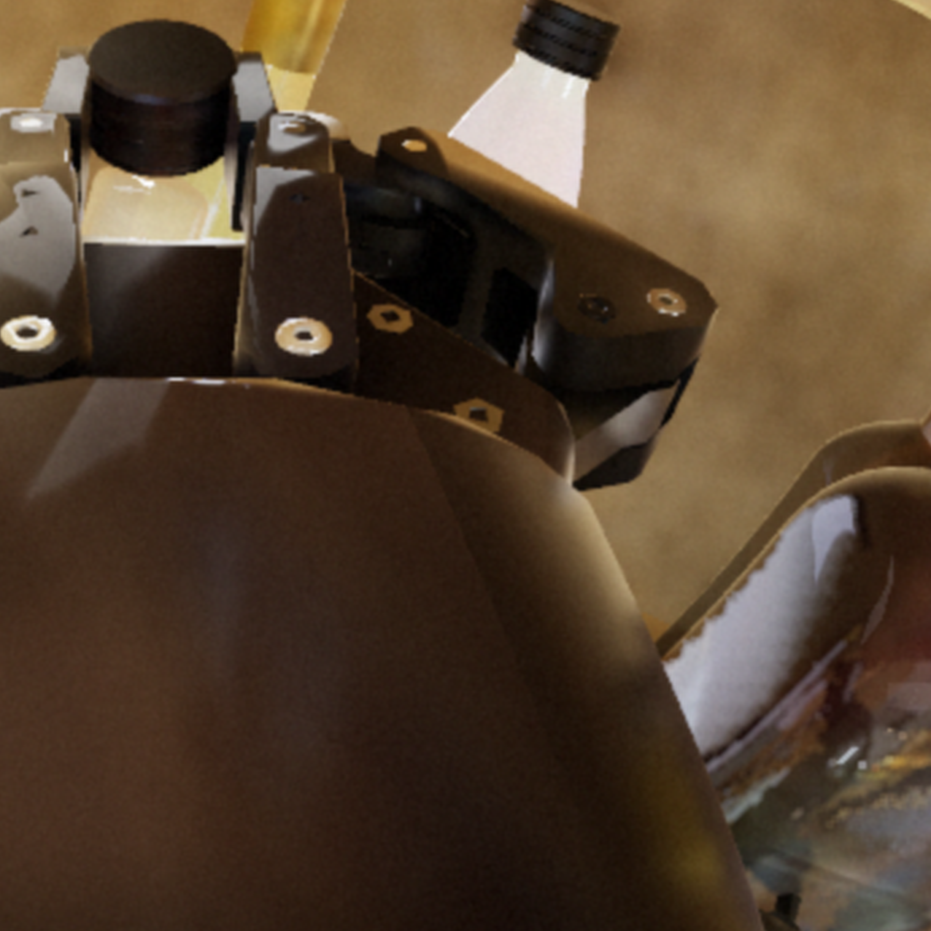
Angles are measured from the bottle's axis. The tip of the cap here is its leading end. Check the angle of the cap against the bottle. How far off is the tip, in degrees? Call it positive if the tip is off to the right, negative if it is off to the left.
+12°
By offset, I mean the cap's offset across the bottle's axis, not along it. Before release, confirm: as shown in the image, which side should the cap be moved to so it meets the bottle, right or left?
Right
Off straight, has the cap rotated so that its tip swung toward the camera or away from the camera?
Away from the camera
